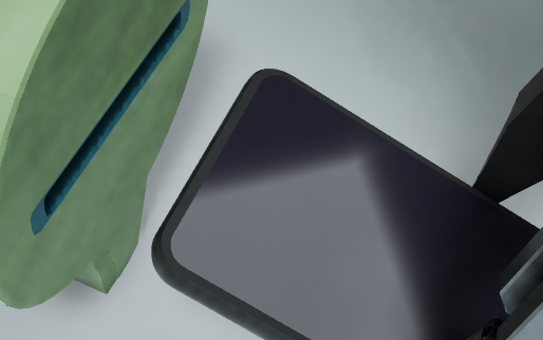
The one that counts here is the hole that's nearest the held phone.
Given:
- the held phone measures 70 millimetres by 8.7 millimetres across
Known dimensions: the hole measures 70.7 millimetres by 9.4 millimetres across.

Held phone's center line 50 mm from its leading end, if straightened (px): (386, 232)

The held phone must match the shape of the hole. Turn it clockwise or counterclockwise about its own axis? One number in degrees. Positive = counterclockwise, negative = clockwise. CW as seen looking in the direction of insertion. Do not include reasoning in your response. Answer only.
0
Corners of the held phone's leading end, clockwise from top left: (256, 63), (150, 243), (142, 255), (247, 79)
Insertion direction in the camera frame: [-0.92, -0.40, 0.07]
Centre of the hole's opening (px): (119, 106)

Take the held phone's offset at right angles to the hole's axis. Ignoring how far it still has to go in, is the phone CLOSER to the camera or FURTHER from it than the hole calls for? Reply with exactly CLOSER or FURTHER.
CLOSER

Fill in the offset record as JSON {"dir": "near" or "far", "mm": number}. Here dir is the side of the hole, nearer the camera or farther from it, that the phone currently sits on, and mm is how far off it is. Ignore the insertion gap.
{"dir": "near", "mm": 1.6}

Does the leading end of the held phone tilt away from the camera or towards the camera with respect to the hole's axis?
Towards

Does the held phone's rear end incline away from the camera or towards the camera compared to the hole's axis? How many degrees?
Away, 12 degrees
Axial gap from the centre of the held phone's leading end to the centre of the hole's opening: 25.2 mm
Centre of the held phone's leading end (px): (203, 153)
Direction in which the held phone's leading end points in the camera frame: [-0.85, -0.51, -0.14]
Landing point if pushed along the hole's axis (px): (113, 114)
